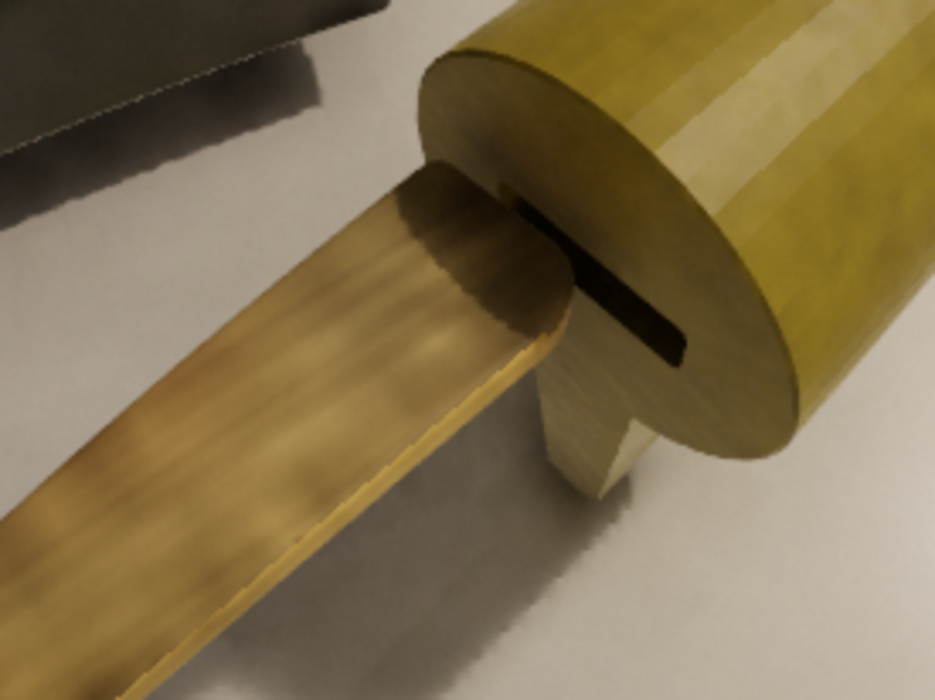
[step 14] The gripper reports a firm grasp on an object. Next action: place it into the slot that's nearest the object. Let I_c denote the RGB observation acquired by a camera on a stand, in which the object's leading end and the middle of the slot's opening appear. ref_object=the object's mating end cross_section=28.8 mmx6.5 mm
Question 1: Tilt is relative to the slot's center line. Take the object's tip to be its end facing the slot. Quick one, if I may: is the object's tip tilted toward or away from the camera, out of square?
Away
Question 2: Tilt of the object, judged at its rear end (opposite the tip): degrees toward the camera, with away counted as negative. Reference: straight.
1.9°
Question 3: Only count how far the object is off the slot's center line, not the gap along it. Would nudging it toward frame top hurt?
Yes
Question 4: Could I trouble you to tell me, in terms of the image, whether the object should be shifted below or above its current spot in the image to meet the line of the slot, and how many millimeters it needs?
Below, 10 mm
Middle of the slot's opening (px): (587, 274)
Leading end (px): (526, 226)
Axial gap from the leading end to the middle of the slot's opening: 0.3 cm
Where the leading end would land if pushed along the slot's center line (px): (540, 214)
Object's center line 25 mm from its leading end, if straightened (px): (379, 354)
